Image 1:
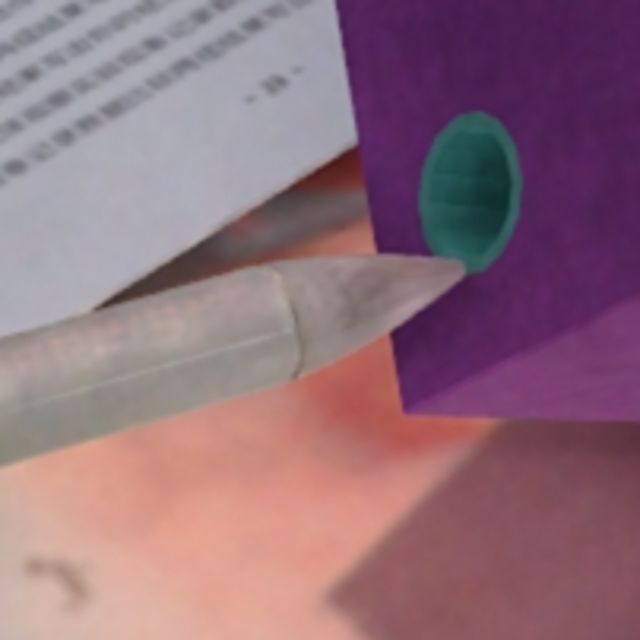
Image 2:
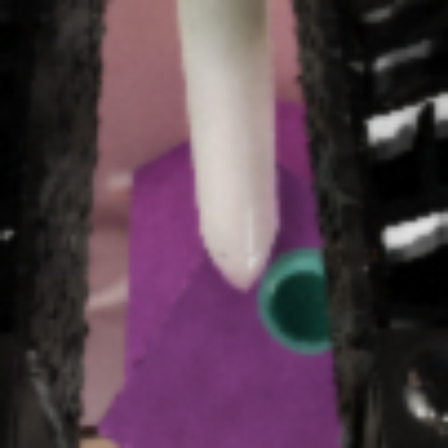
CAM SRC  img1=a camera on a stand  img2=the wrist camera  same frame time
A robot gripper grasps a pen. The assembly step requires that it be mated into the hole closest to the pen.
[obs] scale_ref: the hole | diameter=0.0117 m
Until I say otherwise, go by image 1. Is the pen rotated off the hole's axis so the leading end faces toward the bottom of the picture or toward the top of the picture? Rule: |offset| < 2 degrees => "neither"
up

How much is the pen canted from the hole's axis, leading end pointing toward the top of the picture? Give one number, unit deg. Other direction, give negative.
18.4

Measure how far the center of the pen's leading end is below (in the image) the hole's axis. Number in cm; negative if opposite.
0.65

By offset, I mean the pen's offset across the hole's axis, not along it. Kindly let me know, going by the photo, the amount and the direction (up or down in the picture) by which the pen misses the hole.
Down, 6.5 mm

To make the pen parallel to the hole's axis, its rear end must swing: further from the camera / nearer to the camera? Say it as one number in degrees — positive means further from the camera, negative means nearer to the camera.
-12.7

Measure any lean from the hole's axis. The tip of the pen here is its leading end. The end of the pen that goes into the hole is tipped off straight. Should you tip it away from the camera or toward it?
away

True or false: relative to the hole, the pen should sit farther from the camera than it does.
True

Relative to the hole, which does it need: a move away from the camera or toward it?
away
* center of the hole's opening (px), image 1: (469, 193)
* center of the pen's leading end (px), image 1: (461, 268)
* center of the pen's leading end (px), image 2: (242, 285)
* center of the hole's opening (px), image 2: (308, 300)
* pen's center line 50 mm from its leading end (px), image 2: (227, 88)
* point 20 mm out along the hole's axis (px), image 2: (311, 290)
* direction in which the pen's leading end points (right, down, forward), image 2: [0.10, 0.68, 0.73]
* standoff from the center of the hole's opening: 0.54 cm
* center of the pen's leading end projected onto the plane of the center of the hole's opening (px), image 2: (243, 288)
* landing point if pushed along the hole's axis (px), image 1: (510, 271)

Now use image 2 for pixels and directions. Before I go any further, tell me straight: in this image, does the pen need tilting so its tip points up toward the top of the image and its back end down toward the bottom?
Yes

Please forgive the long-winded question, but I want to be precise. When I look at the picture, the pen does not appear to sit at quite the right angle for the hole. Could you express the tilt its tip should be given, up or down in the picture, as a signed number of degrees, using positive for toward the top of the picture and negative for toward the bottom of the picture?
+22.3°

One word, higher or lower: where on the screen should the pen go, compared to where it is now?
lower
